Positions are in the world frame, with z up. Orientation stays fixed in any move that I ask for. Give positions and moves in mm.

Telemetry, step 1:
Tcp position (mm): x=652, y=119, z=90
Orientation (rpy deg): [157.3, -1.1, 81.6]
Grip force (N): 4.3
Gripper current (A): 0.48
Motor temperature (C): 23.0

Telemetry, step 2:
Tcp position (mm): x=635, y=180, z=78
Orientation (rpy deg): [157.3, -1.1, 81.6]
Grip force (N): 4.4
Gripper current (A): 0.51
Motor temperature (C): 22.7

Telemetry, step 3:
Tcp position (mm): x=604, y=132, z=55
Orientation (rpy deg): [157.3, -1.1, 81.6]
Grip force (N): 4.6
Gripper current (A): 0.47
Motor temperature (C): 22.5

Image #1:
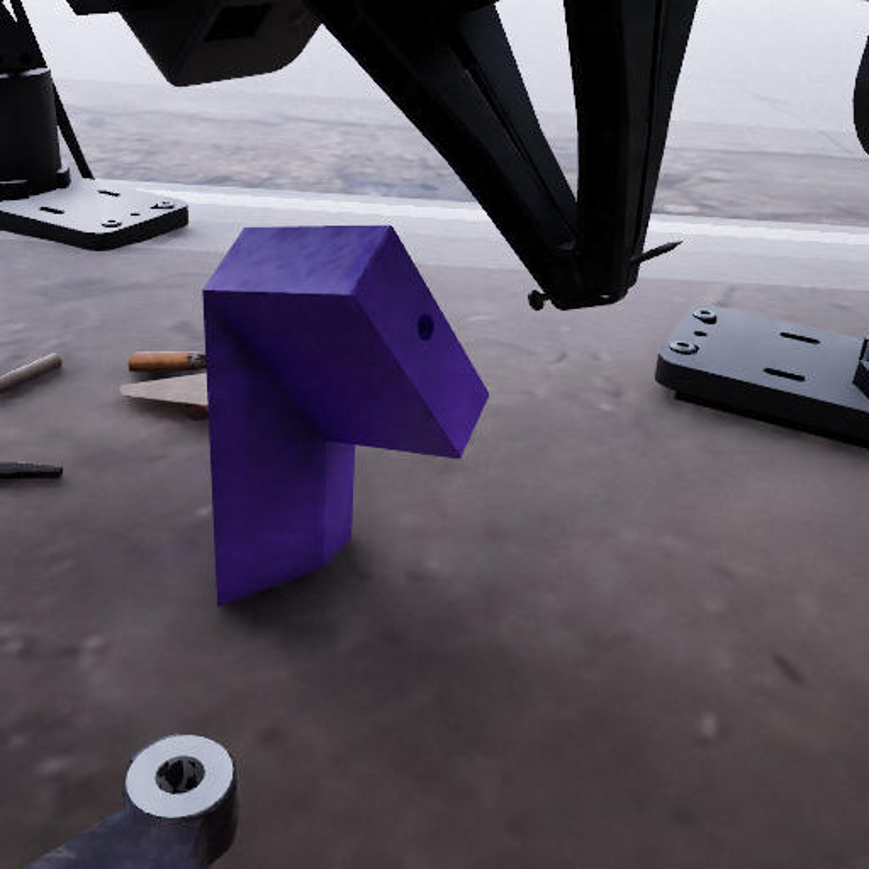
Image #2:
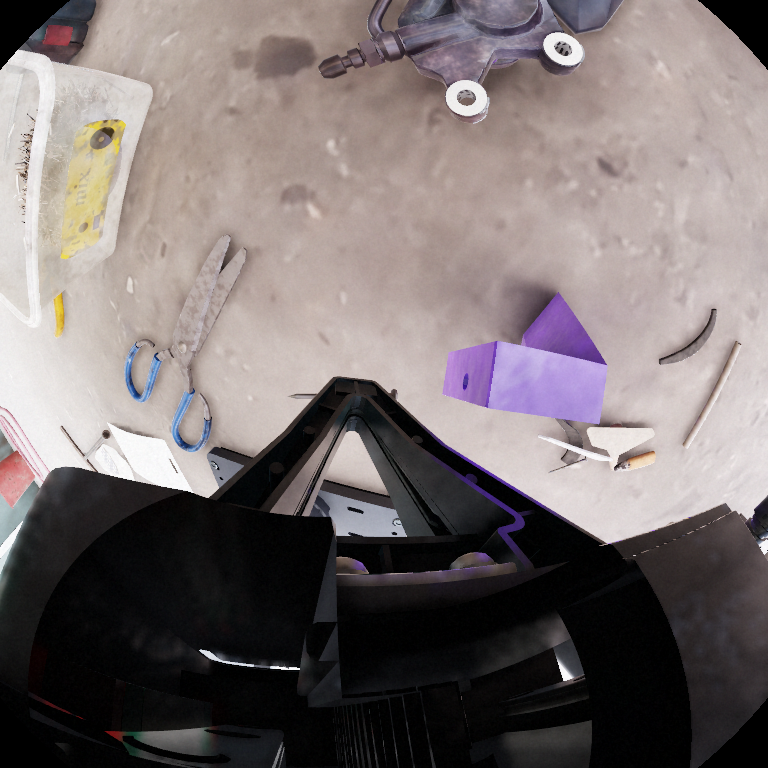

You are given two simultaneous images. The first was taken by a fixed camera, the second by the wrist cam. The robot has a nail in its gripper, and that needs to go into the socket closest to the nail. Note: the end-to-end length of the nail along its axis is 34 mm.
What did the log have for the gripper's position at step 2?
x=635, y=180, z=78
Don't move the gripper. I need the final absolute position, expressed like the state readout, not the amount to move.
x=604, y=132, z=55
